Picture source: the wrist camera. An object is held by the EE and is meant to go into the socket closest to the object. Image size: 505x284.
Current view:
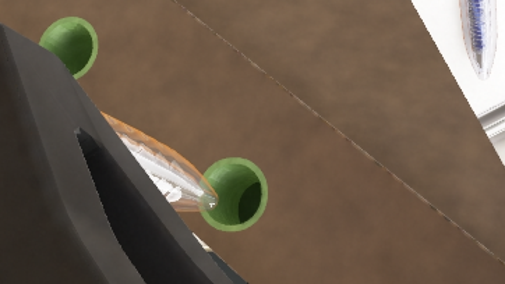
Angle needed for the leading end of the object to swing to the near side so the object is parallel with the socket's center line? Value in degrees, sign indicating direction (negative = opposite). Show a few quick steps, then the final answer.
Leading end at [208, 200]
20 mm back along its center line: [150, 173]
If it were straight, that would be at [158, 179]
The difference has a component of 9.8 px to the far side
At about 6.35 px/mm, that's 9.8 / 6.35 = 1.5 mm
Its rear end leans asin(1.5 / 20) = 4° that way, so its leading end points to the near side
=> -4
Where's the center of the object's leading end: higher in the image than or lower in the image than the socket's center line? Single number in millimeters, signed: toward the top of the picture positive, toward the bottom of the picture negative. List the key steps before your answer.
Leading end at [208, 200], socket at [232, 194]
Gap along the axis ≈ 6.8 mm
Pushed straight in, it lands at [223, 206]
Its miss has a component of 14.7 px toward the bottom of the picture
Scale that way ≈ 6.19 px/mm
Offset = 14.7 / 6.19 = 2.4 mm
=> -2.4
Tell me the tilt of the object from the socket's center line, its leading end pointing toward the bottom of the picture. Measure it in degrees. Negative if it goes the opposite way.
1
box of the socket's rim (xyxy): [203, 163, 261, 225]
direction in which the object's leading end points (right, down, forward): [0.44, 0.30, 0.84]
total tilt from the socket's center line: 5°
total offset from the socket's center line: 2.5 mm
